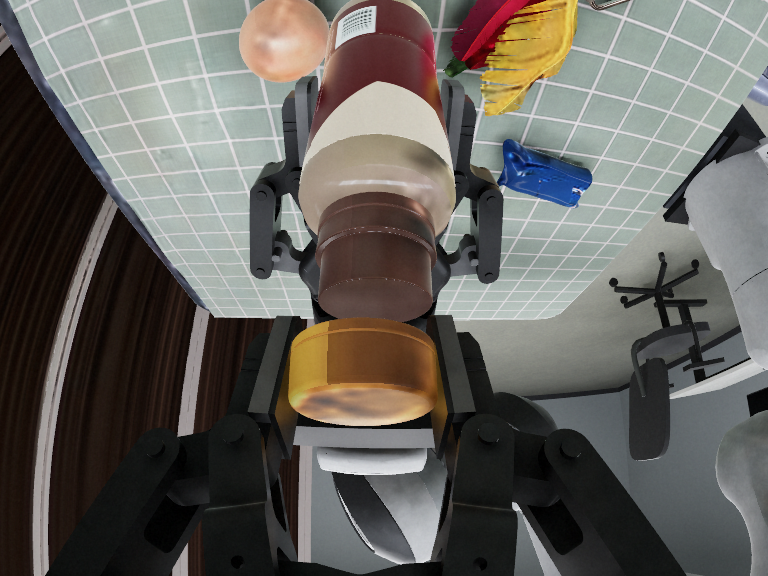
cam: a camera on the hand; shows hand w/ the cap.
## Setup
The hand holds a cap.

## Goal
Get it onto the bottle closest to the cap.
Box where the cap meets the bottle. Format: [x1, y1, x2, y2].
[260, 210, 530, 480]
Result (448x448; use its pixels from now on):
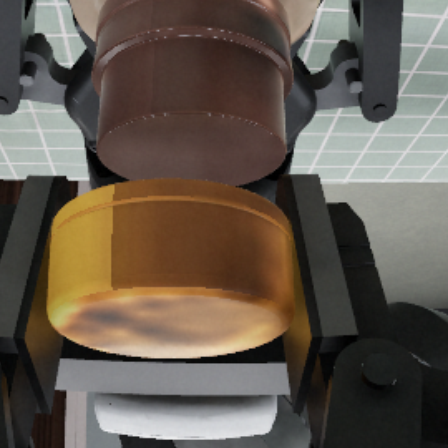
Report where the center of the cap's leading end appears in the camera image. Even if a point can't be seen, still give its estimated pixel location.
[171, 236]
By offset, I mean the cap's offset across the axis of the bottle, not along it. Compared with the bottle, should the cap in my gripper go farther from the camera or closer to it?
It should go farther from the camera.
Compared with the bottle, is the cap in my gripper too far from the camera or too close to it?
It's too close to the camera.
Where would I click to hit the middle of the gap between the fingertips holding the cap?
[172, 231]
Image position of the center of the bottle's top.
[191, 157]
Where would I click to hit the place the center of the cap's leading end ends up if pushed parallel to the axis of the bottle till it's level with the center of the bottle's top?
[172, 150]
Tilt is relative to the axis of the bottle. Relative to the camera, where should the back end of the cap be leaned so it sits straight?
Away from the camera
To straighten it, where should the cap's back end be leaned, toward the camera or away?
It should be leaned away from the camera.
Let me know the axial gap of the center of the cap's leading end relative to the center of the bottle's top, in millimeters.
15.7
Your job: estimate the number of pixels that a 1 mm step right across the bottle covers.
5.5
